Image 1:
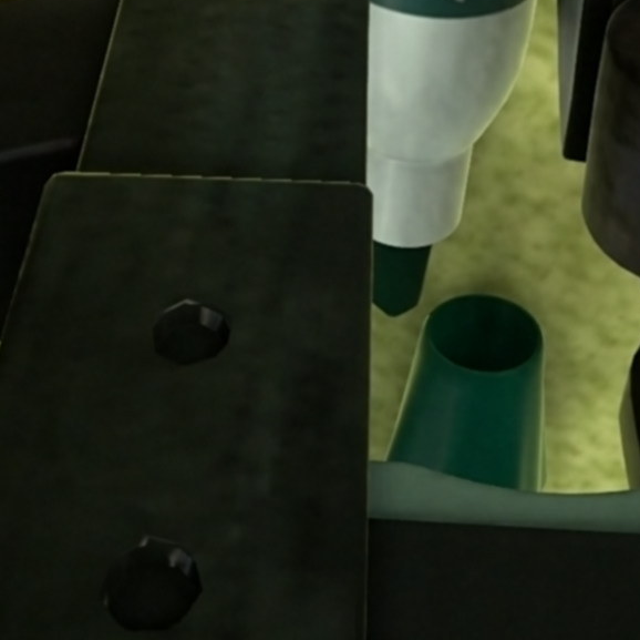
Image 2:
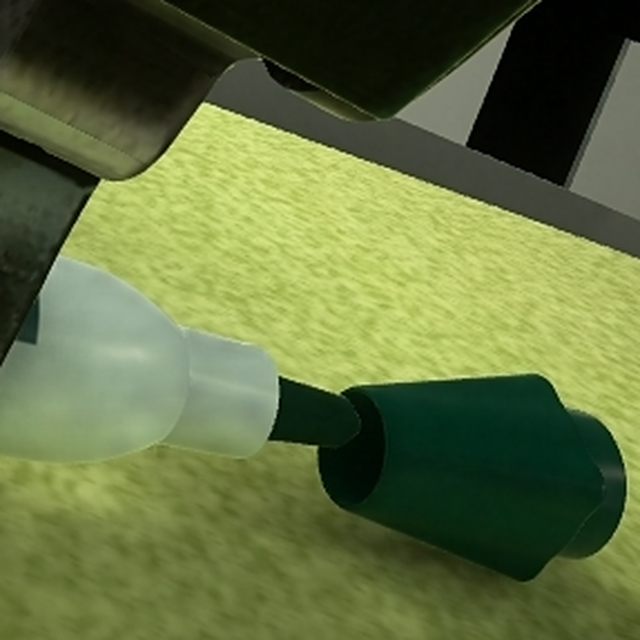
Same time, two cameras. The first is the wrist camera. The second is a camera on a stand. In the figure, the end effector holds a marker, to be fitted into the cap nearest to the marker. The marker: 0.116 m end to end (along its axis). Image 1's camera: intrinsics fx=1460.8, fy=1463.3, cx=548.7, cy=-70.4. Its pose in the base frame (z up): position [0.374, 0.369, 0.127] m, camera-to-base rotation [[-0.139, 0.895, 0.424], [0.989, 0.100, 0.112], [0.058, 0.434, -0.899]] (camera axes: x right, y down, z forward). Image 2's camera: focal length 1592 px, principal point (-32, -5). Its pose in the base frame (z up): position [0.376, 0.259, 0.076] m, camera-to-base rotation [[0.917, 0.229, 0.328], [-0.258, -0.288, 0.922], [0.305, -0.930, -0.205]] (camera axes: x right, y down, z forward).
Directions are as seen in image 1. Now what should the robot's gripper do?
Tilt the marker's back end 2.7 degrees away from the camera, pivoting on its leading end. Shift the marker 9.0 mm right and 7.9 mm away from the camera. Then push it straight in.
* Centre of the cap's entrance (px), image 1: (484, 333)
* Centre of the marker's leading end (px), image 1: (393, 311)
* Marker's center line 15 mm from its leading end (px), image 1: (408, 182)
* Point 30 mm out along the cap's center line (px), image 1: (523, 77)
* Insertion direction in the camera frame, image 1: [-0.14, 0.90, 0.42]
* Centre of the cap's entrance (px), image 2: (351, 447)
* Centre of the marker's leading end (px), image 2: (356, 425)
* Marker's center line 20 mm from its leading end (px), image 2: (170, 384)
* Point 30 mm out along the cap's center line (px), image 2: (84, 404)
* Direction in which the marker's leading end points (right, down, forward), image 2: [0.90, 0.27, 0.34]
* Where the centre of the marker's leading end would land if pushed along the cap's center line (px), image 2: (427, 437)
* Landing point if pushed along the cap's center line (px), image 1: (385, 377)
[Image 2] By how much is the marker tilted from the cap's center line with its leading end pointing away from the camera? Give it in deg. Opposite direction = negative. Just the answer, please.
1.4
